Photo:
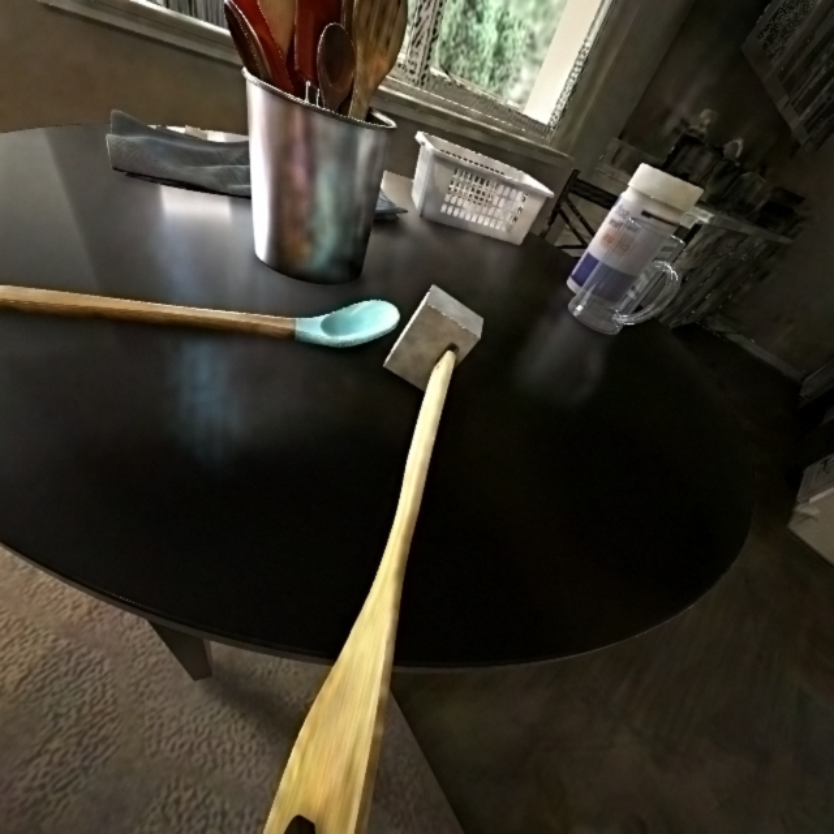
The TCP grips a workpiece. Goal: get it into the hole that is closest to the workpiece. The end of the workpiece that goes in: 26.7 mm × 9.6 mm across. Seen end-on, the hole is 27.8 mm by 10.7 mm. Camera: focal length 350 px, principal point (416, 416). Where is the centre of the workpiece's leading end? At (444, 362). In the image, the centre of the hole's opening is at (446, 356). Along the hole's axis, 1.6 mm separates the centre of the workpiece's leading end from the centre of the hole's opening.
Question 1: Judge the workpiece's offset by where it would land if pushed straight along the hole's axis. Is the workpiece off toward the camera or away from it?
away
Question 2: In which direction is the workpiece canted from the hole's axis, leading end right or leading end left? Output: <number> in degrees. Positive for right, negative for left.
-1
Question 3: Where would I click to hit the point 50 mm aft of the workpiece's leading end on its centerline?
(435, 397)
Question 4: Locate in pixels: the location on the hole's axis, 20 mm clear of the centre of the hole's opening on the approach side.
(443, 368)
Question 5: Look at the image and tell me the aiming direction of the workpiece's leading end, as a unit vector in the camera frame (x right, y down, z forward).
[0.20, -0.65, 0.73]
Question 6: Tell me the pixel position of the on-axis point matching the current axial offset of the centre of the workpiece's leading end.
(446, 357)
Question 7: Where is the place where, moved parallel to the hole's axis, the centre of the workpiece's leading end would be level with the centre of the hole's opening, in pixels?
(445, 361)
